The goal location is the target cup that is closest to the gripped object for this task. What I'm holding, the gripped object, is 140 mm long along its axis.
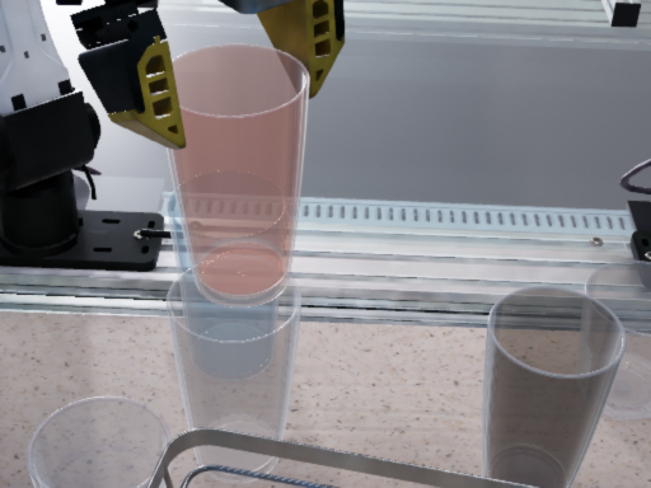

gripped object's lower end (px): [242, 278]
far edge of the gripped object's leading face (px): [241, 249]
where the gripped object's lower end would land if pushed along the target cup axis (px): [242, 288]
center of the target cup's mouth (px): [234, 297]
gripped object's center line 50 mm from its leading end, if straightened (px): [241, 212]
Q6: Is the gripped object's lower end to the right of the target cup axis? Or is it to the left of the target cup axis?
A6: right
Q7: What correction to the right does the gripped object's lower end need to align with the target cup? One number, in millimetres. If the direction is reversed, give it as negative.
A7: -5.2
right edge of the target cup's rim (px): [297, 296]
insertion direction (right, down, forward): [-0.03, 0.79, 0.61]
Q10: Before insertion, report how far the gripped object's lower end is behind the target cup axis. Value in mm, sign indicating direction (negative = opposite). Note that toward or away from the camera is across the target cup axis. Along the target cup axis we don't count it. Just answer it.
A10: 8.3
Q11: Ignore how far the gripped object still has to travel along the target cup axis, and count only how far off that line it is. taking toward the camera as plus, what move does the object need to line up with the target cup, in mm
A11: +8.3 mm
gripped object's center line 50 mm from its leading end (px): [239, 212]
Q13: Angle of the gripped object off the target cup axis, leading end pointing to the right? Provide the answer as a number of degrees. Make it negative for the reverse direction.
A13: 1
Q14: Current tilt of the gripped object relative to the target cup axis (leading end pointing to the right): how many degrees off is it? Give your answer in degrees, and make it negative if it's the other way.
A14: 1
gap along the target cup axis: 8.6 mm
